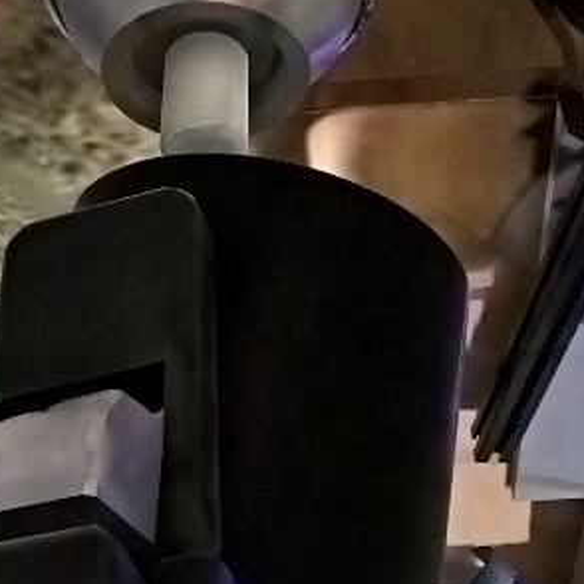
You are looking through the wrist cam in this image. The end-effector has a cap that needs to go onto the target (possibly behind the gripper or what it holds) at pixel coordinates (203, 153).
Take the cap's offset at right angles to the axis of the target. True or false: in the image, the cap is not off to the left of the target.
True

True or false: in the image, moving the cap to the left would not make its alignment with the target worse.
True

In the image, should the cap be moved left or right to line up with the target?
Left

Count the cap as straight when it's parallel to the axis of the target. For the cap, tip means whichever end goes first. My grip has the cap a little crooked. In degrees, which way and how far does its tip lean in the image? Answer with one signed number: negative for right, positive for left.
-12°

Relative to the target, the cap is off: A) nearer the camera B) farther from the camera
B

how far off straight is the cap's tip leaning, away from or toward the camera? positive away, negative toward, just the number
-3°

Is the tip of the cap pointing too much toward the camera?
Yes
